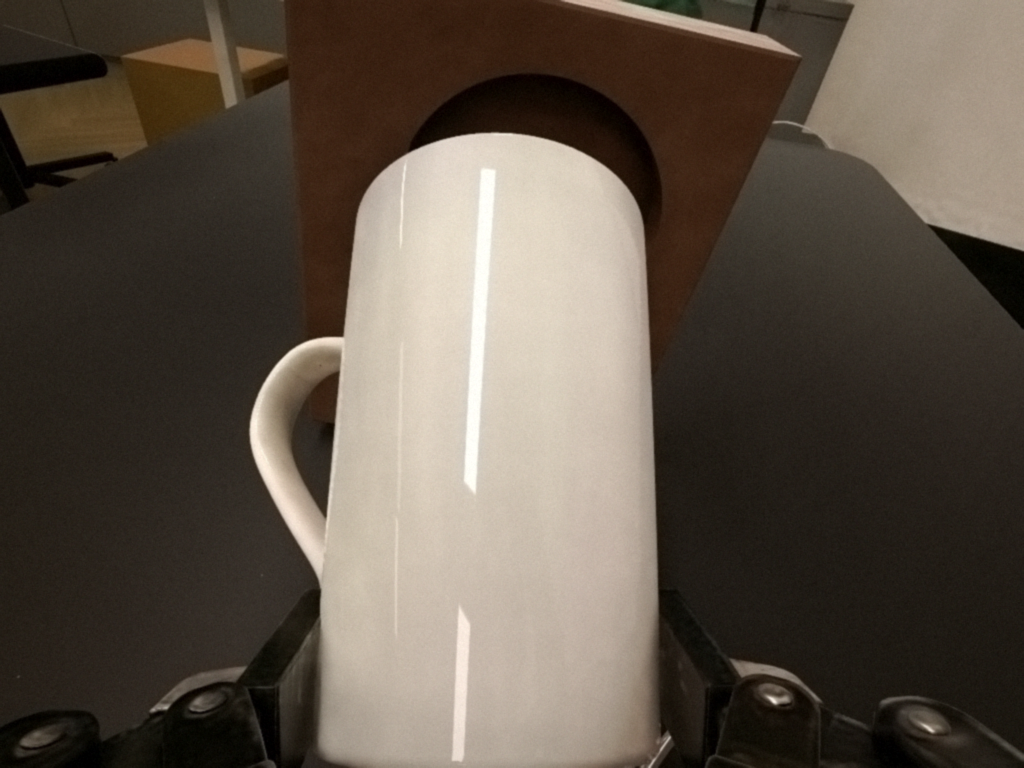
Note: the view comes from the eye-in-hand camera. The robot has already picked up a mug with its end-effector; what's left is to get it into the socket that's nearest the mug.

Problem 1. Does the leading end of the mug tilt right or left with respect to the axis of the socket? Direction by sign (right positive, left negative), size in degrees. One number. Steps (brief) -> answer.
Leading end at [500, 248]
50 mm back along its center line: [496, 397]
If it were straight, that would be at [492, 347]
The difference has a component of 5.1 px right
At about 4.0 px/mm, that's 5.1 / 4.0 = 1.3 mm
Its back end leans asin(1.3 / 50) = 1° that way, so its leading end points left
Answer: -1
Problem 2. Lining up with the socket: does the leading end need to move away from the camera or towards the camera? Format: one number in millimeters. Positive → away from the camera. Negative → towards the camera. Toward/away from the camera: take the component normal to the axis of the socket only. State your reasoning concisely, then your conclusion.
Leading end at [500, 248], socket at [527, 220]
Gap along the axis ≈ 18.0 mm
Pushed straight in, it lands at [502, 222]
Its miss has a component of 2.8 px away from the camera
Scale that way ≈ 2.89 px/mm
Offset = 2.8 / 2.89 = 1.0 mm
Answer: -1.0
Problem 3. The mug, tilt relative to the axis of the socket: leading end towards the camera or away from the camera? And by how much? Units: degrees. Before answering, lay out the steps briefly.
If it were straight, the mug would be seen about 27° from end-on
It's seen about 50° from end-on
Its back end leans 50 - 27 = 23° away from the camera, so its leading end points towards the camera
Answer: Towards, 23°
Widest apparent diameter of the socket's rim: 267 px
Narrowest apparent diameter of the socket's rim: 254 px
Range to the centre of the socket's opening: 19.2 cm
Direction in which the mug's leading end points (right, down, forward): [0.01, -0.90, 0.45]
